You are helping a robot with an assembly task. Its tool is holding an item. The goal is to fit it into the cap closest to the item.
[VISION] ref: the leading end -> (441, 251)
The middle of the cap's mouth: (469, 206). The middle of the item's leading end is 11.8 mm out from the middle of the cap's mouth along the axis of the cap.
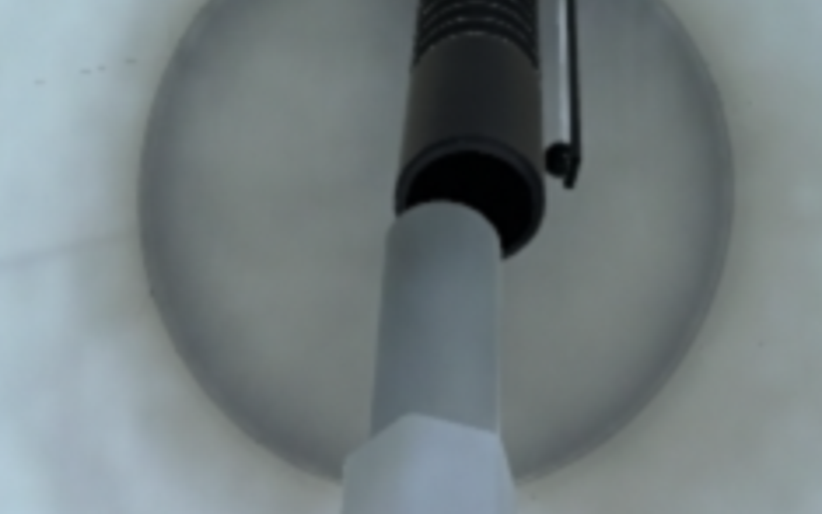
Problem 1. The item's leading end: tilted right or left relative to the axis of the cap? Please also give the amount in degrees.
0.5 degrees left

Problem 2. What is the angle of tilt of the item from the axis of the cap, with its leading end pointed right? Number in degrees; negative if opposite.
-0.5

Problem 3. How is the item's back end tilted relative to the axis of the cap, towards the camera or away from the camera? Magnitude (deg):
0.9 degrees away

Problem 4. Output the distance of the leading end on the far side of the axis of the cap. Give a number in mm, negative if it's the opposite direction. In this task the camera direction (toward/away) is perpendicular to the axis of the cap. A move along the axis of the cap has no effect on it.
-3.3

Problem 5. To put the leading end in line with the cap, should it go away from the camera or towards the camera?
away

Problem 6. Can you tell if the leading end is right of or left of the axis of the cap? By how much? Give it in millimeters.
2.0 mm left

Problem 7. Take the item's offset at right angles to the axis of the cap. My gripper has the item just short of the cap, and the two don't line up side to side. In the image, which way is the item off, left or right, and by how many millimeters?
Left, 2.0 mm
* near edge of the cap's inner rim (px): (472, 150)
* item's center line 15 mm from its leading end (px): (436, 371)
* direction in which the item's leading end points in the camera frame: [0.05, -0.63, 0.77]
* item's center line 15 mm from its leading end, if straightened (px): (434, 368)
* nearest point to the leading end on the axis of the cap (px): (465, 288)
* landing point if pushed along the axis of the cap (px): (446, 170)
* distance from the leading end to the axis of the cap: 3.8 mm
